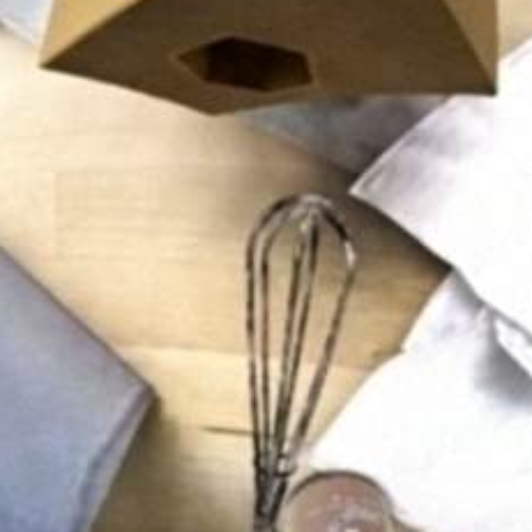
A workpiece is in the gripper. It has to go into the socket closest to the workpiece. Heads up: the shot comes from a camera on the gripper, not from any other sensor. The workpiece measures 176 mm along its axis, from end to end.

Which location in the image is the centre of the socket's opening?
(248, 67)
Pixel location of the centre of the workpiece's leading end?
(312, 194)
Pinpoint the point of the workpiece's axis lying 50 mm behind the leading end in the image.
(272, 469)
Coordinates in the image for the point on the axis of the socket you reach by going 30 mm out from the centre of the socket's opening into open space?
(226, 238)
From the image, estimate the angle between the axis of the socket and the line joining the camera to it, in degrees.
65°
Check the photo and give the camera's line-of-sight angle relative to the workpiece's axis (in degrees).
86°
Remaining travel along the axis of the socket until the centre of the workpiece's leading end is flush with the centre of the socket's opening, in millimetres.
21 mm
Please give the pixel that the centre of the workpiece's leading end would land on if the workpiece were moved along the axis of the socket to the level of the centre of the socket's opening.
(326, 77)
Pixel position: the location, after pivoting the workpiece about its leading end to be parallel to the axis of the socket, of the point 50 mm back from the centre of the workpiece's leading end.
(269, 483)
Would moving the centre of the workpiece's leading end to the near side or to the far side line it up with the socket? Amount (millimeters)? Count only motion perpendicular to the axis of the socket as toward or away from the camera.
0 mm
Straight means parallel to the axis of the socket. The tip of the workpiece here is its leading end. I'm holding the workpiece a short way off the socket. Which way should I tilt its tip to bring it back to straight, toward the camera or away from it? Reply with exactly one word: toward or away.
away
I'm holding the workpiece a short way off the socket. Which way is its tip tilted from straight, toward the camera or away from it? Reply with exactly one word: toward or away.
toward
